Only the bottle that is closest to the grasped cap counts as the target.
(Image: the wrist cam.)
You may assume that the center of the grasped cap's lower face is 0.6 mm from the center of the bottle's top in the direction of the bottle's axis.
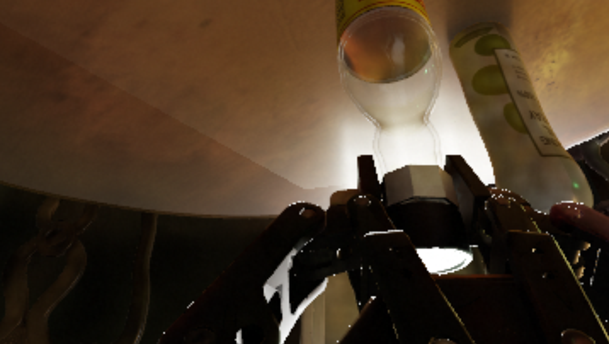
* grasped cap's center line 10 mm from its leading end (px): (420, 244)
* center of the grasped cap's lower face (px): (416, 219)
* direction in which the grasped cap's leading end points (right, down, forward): [-0.02, -0.76, 0.65]
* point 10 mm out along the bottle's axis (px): (424, 238)

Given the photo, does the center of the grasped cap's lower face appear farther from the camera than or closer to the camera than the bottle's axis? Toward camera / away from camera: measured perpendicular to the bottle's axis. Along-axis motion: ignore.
farther

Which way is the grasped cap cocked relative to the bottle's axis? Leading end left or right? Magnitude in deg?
0.2 deg right
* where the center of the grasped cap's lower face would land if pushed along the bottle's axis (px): (415, 218)
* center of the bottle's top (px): (420, 213)

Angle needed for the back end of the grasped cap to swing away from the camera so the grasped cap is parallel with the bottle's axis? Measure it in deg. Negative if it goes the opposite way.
-1.0
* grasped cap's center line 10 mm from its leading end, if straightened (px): (420, 244)
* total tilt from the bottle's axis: 1.0 deg
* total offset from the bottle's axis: 4.2 mm
